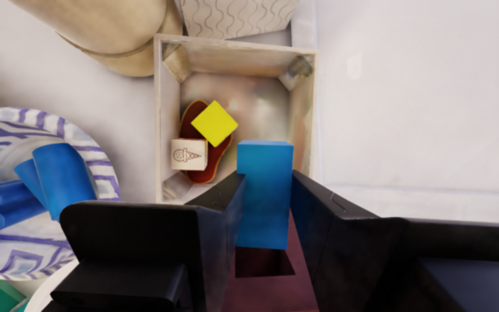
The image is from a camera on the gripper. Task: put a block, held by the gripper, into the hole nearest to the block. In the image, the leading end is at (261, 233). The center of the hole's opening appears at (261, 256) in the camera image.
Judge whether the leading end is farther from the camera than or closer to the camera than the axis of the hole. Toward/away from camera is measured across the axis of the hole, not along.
Farther
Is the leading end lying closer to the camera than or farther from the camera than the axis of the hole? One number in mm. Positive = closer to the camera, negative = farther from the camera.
-2
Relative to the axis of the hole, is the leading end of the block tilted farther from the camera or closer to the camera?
Farther
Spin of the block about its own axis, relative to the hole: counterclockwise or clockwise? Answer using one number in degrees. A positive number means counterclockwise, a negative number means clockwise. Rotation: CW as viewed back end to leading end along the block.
-8.6
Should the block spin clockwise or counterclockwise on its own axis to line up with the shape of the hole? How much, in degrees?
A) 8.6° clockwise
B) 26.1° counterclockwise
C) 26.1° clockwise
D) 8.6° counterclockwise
D
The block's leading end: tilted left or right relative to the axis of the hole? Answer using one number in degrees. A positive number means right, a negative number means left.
-0.9
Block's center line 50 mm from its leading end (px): (264, 157)
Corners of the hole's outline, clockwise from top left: (235, 241), (280, 240), (296, 275), (234, 278)
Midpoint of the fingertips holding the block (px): (264, 176)
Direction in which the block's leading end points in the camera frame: [-0.02, 0.99, 0.17]
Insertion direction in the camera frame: [-0.01, 1.00, 0.09]
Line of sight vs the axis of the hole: 55.0°
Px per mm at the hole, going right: 1.6
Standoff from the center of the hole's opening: 15 mm
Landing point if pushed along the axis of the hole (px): (260, 254)
